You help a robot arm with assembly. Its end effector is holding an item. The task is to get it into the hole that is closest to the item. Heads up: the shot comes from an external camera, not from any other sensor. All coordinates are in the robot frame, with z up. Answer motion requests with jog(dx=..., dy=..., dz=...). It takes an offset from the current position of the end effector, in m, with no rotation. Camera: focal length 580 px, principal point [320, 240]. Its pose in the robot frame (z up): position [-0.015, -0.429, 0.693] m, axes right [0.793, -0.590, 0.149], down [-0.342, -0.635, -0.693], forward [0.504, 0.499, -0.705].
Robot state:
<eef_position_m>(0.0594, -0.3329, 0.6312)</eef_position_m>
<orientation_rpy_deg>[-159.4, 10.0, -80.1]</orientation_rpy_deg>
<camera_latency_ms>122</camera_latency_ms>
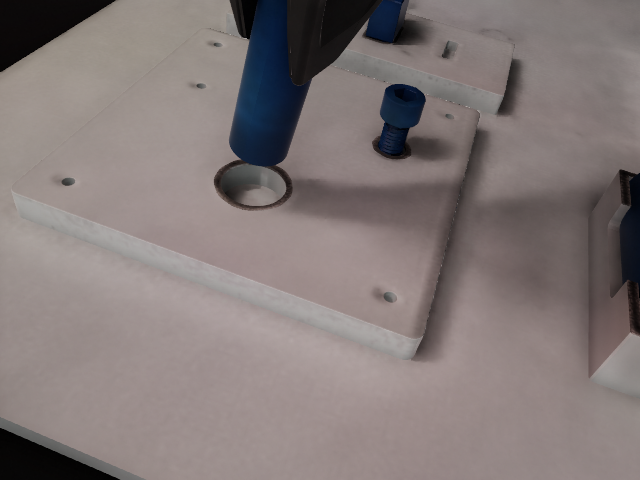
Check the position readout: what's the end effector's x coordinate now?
0.0594
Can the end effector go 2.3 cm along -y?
jog(dx=0.0000, dy=-0.0230, dz=0.0000)
